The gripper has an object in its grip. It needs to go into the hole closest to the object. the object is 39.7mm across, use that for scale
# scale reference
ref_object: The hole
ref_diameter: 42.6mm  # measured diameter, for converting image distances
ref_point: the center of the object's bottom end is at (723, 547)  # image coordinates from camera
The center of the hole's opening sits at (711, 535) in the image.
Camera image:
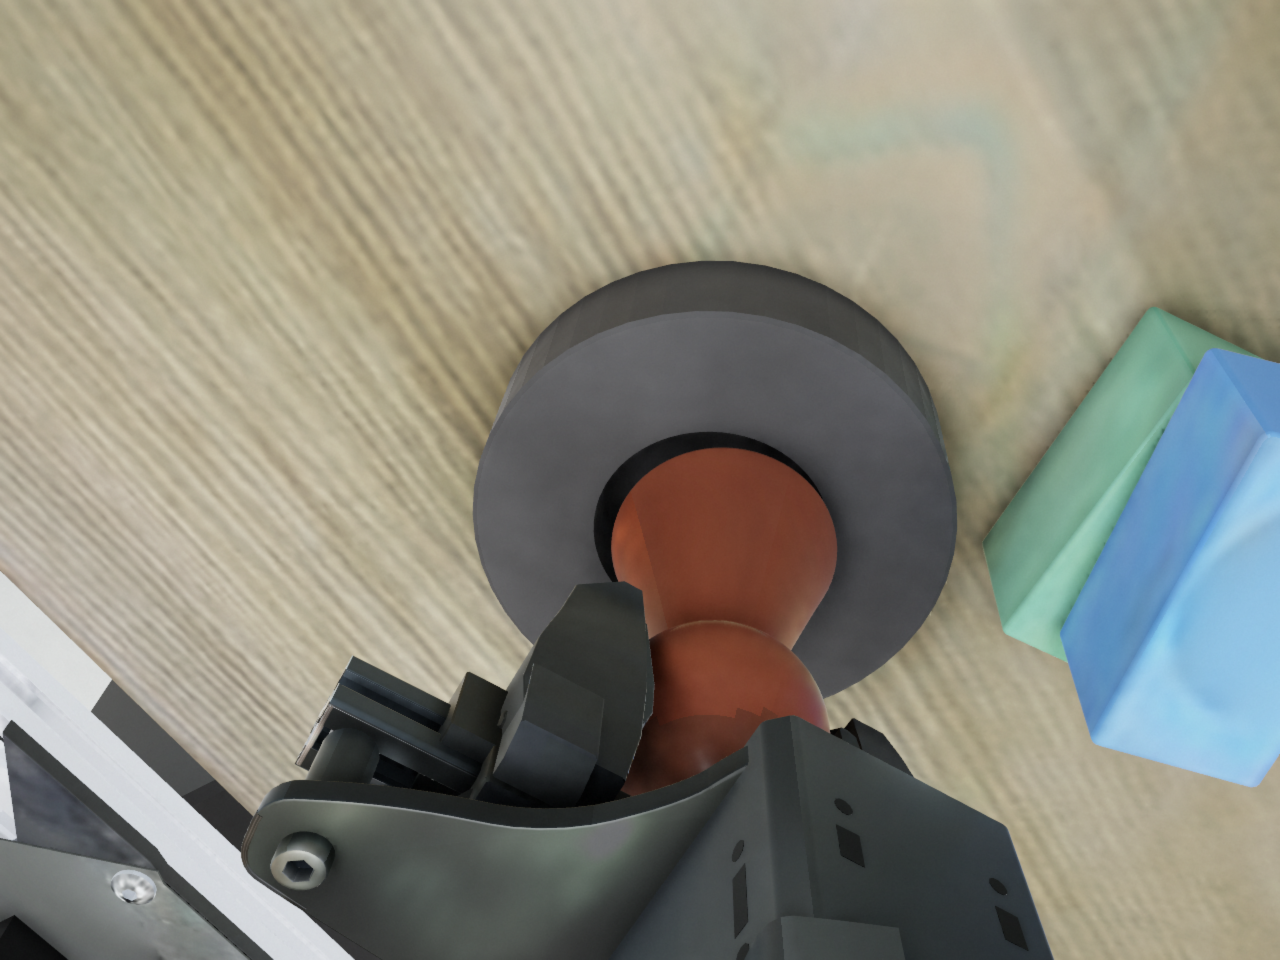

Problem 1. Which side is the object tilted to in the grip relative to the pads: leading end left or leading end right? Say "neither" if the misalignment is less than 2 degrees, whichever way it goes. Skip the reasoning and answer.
neither

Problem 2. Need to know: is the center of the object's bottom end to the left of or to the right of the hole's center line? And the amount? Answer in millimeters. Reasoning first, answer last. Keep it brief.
Leading end at (723, 547), hole at (711, 535)
Gap along the axis ≈ 4.2 mm
Pushed straight in, it lands at (724, 534)
Its miss has a component of 13.3 px right
Scale that way ≈ 5.56 px/mm
Offset = 13.3 / 5.56 = 2.4 mm
Answer: Right, 2.4 mm

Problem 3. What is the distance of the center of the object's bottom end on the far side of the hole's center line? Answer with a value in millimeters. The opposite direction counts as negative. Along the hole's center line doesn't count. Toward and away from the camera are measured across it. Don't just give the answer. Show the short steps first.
Leading end at (723, 547), hole at (711, 535)
Gap along the axis ≈ 4.2 mm
Pushed straight in, it lands at (724, 534)
Its miss has a component of 2.1 px to the near side
Scale that way ≈ 4.64 px/mm
Offset = 2.1 / 4.64 = 0.5 mm
Answer: -0.5

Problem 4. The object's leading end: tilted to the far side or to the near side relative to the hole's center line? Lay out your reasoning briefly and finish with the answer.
If it were straight, the object would be seen about 34° from end-on
It's seen about 28° from end-on
Its tail end leans 34 - 28 = 6° to the near side, so its leading end points to the far side
Answer: Far side
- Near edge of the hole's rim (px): (717, 432)
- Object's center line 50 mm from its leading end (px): (714, 709)
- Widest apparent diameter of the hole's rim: 237 px
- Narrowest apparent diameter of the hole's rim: 197 px
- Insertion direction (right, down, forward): [0.08, -0.51, 0.85]
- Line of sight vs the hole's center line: 33 degrees
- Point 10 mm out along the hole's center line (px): (708, 566)
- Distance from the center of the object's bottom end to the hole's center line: 2.4 mm
